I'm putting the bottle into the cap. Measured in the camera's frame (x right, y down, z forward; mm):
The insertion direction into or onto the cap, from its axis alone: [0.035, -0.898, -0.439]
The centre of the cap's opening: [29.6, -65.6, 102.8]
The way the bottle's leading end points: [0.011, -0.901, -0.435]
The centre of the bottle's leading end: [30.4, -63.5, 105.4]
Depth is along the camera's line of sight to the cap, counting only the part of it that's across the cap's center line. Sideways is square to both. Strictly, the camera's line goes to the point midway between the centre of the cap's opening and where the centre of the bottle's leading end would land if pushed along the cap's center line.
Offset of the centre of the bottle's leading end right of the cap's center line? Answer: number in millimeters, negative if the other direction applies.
0.5
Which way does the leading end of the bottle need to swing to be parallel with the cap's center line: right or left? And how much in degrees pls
1 deg right
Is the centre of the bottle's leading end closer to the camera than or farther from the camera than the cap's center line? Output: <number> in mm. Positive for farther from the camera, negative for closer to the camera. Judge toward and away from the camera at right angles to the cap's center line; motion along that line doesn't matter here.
1.6
